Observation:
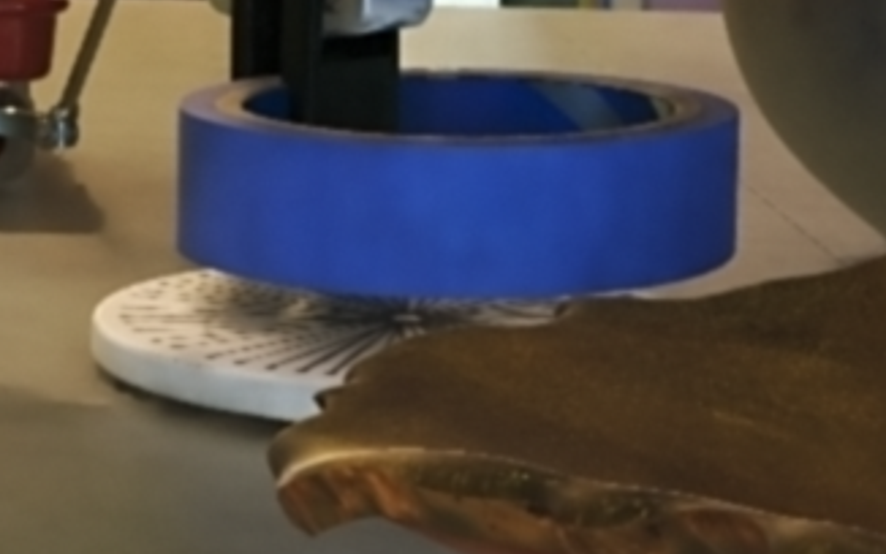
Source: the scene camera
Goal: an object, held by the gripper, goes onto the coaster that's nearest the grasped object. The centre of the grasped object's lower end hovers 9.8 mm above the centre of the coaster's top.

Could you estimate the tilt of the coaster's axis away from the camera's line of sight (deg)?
79°
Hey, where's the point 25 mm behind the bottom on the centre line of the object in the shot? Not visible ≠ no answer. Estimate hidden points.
(458, 99)
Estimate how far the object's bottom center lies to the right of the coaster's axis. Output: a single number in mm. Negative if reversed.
7.5
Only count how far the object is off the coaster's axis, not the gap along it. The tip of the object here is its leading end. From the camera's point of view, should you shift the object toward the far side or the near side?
The near side
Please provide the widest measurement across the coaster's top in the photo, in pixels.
624 px
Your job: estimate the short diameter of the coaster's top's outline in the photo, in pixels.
126 px
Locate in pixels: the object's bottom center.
(457, 245)
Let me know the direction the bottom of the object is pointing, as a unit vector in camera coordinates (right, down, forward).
[-0.01, 1.00, 0.08]
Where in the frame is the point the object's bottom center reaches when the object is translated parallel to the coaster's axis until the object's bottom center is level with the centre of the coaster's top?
(454, 302)
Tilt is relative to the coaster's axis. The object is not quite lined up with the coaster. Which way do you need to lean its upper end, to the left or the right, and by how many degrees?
To the right, 2°
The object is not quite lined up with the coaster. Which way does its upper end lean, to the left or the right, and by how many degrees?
To the left, 2°
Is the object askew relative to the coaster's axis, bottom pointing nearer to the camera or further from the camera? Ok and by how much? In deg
0°
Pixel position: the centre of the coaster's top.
(408, 318)
